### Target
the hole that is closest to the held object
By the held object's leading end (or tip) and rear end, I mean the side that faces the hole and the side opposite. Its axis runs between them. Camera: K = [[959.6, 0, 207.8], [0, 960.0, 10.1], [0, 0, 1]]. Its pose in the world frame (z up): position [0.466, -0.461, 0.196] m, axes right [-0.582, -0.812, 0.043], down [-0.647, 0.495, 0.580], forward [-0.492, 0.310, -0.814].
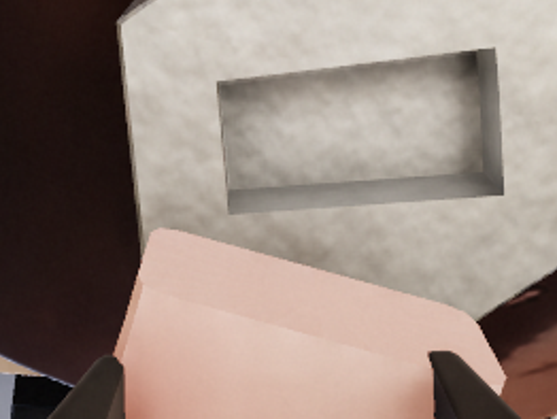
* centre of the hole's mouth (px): [361, 134]
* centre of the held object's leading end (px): [287, 342]
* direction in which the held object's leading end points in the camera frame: [0.05, -0.11, 0.99]
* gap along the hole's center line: 24.7 mm
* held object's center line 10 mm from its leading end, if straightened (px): [293, 385]
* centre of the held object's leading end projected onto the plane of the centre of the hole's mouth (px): [276, 262]
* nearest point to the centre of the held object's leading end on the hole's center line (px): [390, 188]

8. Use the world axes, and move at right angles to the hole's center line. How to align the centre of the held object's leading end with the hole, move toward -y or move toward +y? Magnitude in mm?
19.9 mm -y

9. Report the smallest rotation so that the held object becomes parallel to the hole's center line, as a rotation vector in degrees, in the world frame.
[1, -2, -1]

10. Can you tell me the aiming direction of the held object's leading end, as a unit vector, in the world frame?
[-0.44, 0.21, -0.87]

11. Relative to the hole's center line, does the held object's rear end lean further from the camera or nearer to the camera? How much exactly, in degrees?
1 degree nearer

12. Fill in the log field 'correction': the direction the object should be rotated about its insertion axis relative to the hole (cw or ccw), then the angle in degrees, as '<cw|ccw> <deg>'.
ccw 22

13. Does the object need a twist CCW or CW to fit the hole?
It needs a 22° twist CCW.

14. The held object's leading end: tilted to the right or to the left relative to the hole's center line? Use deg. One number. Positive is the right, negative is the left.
1

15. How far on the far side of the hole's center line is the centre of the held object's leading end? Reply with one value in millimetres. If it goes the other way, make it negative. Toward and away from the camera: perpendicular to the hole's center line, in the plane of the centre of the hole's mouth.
15.0

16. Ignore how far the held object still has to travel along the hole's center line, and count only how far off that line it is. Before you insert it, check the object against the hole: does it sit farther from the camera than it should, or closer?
Farther
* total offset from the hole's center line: 22.6 mm
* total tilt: 2 degrees
